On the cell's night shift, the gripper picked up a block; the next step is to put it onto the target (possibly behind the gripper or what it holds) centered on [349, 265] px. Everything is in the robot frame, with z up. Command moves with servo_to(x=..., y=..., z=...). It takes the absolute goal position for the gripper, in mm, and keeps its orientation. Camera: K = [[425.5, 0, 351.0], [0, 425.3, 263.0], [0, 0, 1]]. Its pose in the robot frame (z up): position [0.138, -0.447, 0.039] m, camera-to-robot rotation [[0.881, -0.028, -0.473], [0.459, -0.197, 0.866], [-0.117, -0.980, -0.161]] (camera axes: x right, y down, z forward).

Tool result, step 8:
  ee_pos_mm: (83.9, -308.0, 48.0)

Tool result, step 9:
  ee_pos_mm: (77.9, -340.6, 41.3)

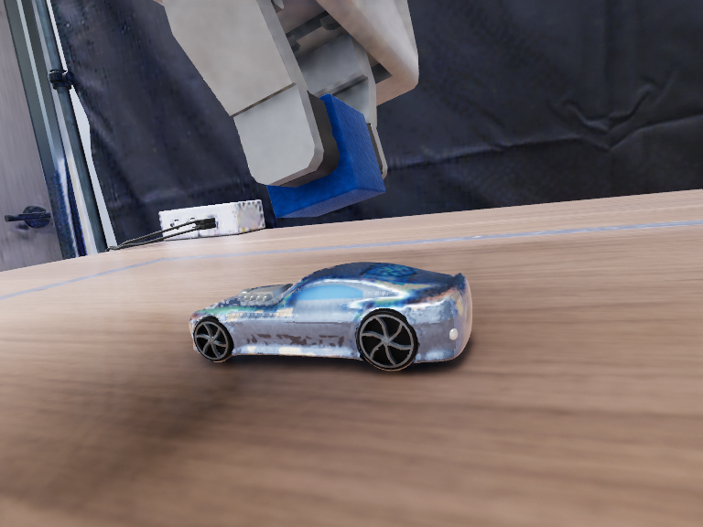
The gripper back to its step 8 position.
servo_to(x=83.9, y=-308.0, z=48.0)
